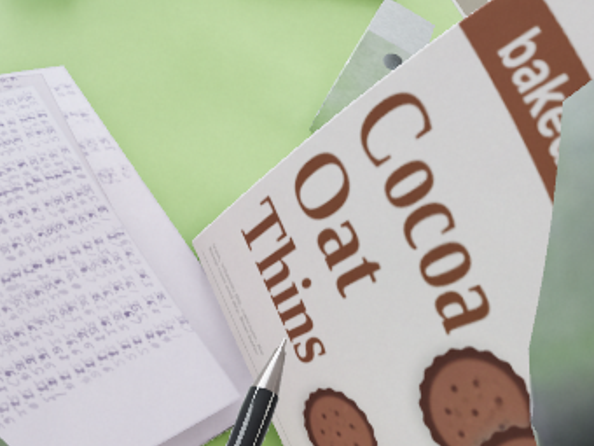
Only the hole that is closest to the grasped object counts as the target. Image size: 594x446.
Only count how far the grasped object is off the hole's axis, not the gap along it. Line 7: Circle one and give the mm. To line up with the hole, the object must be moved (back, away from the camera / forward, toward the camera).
Back, away from the camera, 9 mm
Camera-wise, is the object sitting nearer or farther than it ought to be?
nearer
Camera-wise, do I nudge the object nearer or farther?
farther
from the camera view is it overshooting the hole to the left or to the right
to the right
